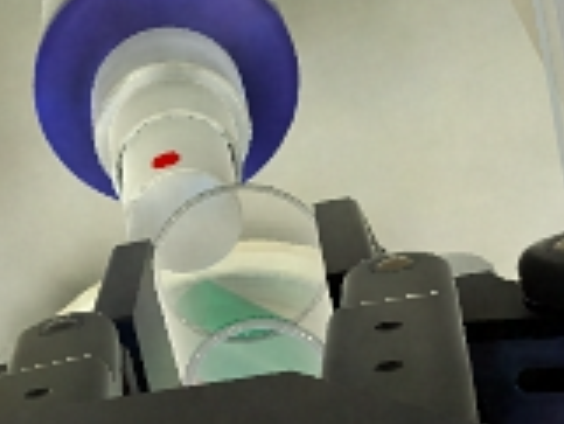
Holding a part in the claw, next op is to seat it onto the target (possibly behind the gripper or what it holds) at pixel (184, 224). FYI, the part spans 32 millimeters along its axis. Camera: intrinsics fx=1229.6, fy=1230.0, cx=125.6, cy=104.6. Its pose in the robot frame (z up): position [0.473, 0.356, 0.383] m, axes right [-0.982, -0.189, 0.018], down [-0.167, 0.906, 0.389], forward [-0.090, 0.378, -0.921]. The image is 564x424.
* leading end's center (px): (241, 263)
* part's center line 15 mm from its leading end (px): (250, 317)
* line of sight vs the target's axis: 28.6°
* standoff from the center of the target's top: 6.7 mm
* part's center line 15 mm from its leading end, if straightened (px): (253, 320)
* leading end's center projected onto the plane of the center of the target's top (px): (237, 240)
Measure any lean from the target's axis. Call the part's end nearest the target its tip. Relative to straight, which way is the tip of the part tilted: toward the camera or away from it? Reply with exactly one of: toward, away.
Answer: away
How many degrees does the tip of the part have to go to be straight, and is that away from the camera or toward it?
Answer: 1.8°, toward the camera
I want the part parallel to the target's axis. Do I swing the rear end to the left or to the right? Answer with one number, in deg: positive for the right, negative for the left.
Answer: 1.5
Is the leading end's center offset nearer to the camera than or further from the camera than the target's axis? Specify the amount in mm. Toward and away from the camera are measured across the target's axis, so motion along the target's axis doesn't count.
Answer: further, 4.1 mm
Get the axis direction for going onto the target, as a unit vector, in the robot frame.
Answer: [0.00, 0.00, -1.00]
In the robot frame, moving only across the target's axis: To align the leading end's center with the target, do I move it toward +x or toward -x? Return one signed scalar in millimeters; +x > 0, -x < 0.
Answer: 8.3
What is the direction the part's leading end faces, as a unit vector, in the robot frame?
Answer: [-0.04, 0.02, -1.00]
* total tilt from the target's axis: 2.4°
